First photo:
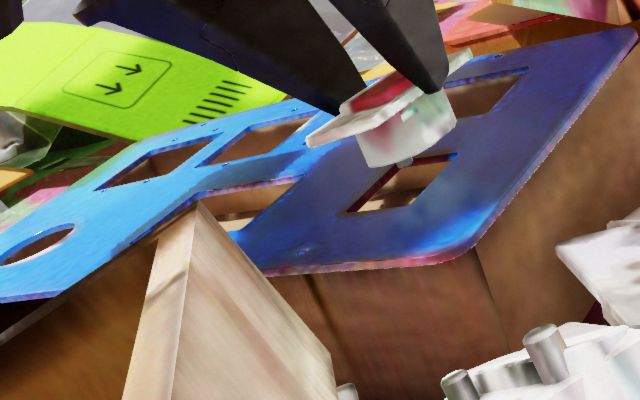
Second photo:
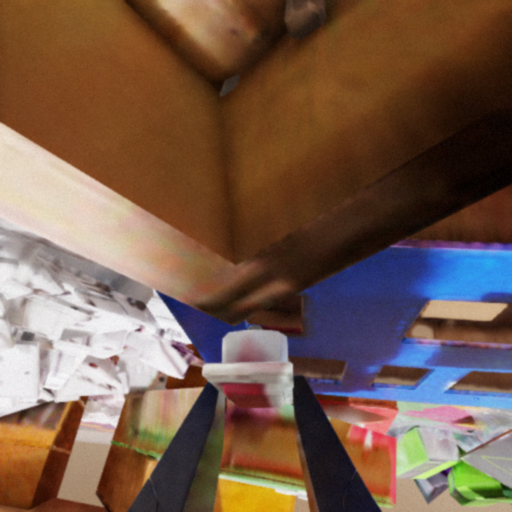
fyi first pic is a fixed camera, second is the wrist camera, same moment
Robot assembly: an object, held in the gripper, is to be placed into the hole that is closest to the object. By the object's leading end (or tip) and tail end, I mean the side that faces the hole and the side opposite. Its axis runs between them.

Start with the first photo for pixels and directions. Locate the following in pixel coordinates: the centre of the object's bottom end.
[418, 155]

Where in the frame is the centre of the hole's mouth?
[403, 182]

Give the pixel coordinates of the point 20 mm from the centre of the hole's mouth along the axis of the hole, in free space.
[379, 114]

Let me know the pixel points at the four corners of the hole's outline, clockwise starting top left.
[344, 213], [399, 161], [460, 152], [409, 205]

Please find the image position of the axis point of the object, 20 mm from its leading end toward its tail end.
[388, 87]

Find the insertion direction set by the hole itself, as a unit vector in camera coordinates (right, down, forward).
[0.35, 0.89, 0.30]

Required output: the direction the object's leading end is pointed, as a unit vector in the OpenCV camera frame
[0.41, 0.89, 0.19]

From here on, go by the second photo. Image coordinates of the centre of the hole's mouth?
[271, 314]

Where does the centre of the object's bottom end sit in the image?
[256, 333]

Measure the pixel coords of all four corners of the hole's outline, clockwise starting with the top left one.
[235, 291], [302, 295], [301, 333], [247, 329]

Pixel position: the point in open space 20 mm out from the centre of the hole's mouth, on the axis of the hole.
[265, 375]

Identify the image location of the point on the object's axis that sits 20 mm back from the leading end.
[257, 395]

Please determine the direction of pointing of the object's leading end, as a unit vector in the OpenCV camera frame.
[-0.01, -0.88, 0.47]

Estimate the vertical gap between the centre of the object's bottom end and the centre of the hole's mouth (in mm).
5.6 mm

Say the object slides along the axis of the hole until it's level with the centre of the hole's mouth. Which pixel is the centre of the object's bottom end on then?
[258, 317]

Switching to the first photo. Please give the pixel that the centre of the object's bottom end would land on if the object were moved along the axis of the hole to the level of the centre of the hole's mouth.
[425, 174]

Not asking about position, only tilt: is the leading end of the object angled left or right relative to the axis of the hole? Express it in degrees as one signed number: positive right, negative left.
4

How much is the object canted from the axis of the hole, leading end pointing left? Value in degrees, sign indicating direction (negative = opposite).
-4

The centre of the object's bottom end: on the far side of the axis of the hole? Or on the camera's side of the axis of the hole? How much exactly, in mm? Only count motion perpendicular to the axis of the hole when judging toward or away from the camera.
Far side, 0.5 mm

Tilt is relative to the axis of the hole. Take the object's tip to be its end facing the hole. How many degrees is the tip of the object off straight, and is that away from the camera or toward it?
6°, toward the camera
